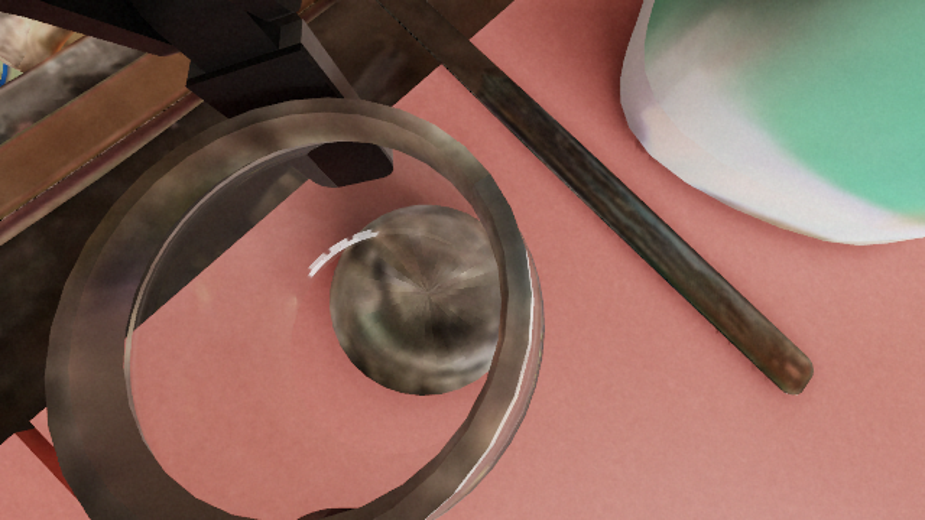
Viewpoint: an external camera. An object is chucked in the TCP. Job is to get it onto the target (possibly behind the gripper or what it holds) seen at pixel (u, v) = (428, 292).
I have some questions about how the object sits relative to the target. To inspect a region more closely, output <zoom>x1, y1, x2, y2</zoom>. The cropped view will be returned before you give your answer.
<zoom>130, 110, 520, 500</zoom>
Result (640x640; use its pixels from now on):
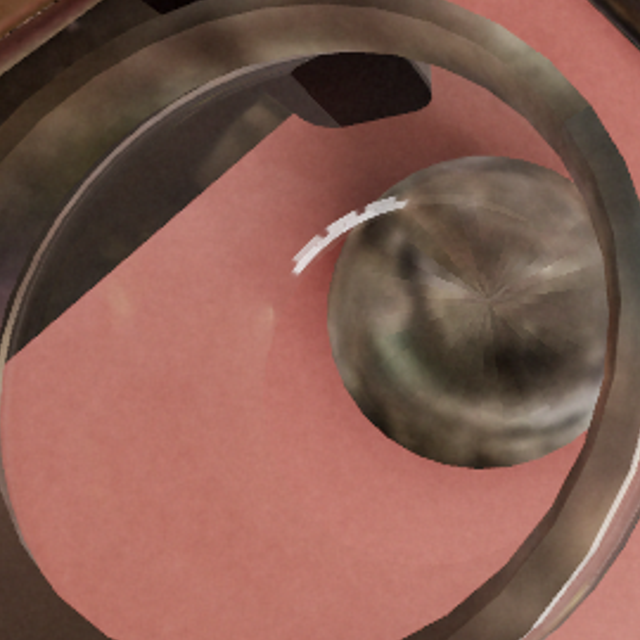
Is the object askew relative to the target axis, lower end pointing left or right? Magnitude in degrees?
7° right
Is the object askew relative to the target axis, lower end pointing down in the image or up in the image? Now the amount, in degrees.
6° down
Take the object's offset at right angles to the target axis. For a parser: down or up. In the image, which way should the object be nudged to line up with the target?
up
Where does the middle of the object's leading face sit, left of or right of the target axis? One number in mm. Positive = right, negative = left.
-9.6
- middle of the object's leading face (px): [437, 366]
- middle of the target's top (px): [489, 299]
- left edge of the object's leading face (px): [256, 369]
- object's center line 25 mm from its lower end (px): [399, 350]
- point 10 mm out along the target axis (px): [488, 293]
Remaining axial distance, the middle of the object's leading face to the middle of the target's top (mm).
Can't tell exactly from nearly end-on: roughly 4 to 16 mm. A side view would help.
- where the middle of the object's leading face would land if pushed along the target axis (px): [441, 366]
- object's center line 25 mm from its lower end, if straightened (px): [419, 369]
